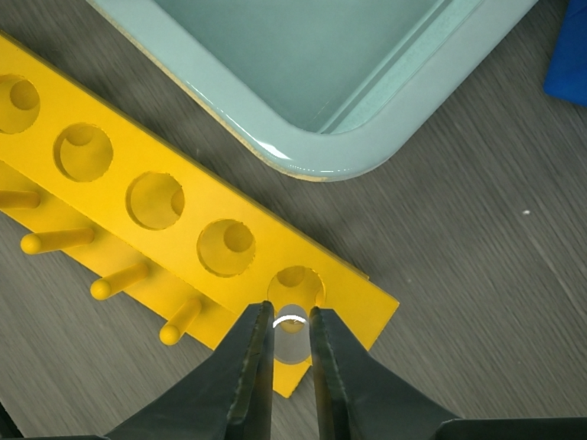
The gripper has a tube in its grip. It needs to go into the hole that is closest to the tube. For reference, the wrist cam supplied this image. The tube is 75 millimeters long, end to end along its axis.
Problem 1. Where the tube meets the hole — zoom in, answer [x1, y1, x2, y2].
[170, 210, 370, 410]
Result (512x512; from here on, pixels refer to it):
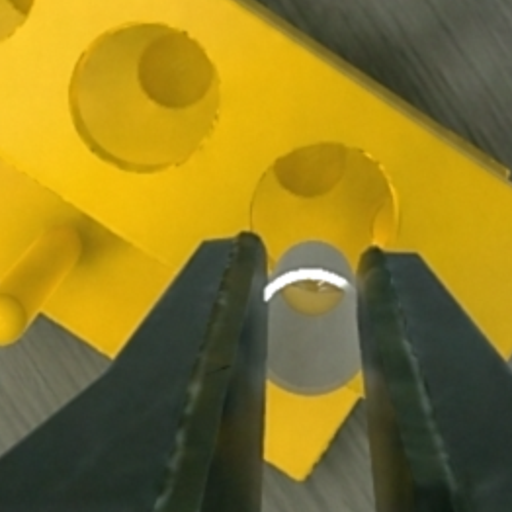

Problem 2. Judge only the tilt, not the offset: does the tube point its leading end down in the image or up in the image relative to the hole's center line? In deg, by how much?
7 degrees down

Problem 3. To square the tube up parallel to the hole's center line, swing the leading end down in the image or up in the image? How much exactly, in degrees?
7 degrees up

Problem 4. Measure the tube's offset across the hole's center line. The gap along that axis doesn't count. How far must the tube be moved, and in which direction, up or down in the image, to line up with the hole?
8.6 mm up

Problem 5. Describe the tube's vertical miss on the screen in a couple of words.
Too far down

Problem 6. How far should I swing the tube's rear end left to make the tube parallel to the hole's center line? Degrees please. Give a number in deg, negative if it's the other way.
-2

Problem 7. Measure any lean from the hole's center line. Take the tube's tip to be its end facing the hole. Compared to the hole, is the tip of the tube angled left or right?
Right.

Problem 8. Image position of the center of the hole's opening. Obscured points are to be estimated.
(325, 217)

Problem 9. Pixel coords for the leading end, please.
(313, 278)

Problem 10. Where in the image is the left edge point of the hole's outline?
(251, 217)

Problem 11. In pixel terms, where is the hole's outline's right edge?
(399, 216)

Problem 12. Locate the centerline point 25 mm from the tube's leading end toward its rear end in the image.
(312, 291)

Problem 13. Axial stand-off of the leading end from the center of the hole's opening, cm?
Can't tell exactly from nearly end-on: about 0.00 to 1.10 cm. A look from the side would help.

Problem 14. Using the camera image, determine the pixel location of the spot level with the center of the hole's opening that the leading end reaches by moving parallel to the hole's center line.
(312, 275)
